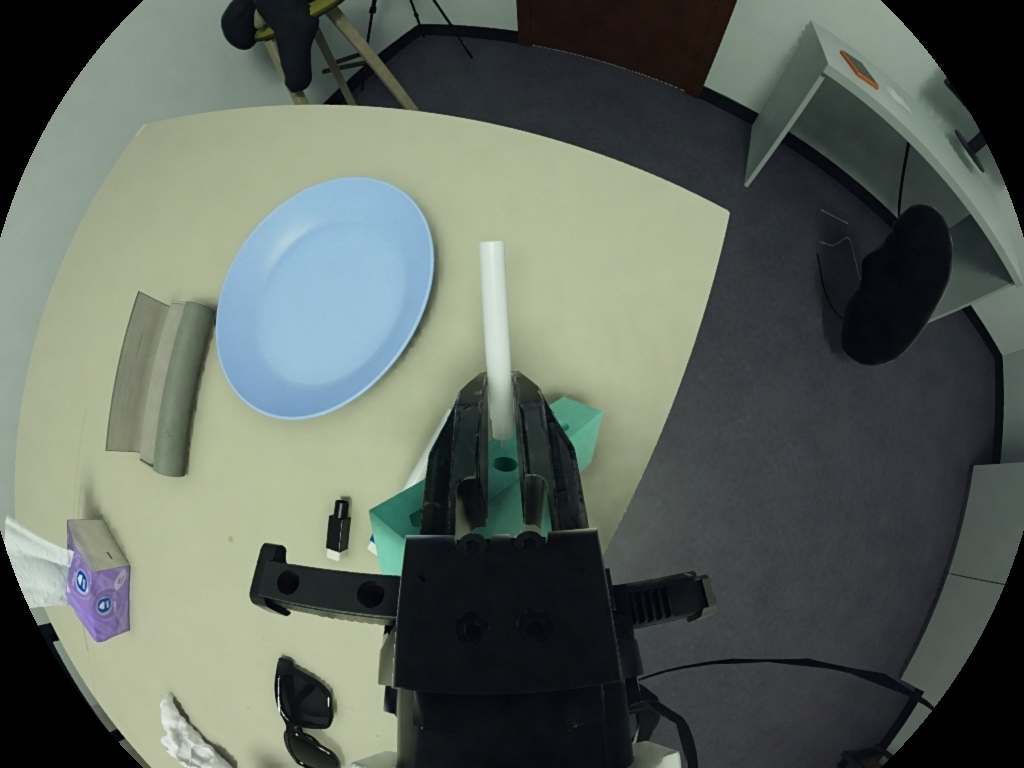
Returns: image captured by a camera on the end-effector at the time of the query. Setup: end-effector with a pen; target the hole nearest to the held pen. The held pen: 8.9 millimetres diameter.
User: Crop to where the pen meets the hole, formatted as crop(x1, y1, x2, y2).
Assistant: crop(440, 370, 590, 520)
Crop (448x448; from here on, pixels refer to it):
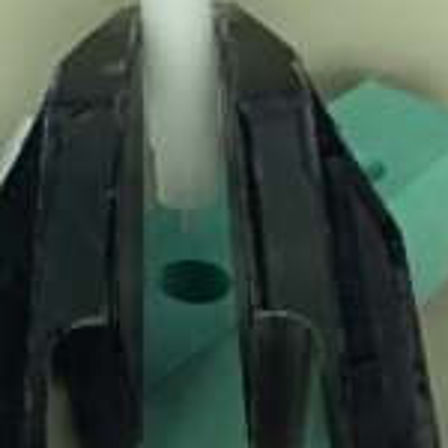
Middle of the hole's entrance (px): (194, 281)
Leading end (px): (191, 231)
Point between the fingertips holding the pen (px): (178, 19)
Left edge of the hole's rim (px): (156, 277)
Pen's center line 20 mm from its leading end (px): (182, 96)
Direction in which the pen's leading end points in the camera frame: [0.05, 0.93, 0.38]
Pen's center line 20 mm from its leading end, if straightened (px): (204, 97)
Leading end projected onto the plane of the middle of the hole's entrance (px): (190, 241)

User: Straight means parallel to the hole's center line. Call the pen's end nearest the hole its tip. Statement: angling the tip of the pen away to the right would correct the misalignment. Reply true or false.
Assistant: false

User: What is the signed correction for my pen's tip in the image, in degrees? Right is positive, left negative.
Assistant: -8°

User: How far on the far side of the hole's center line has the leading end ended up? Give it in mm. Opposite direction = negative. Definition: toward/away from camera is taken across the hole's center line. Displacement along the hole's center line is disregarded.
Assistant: +9.2
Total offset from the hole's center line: 9.2 mm
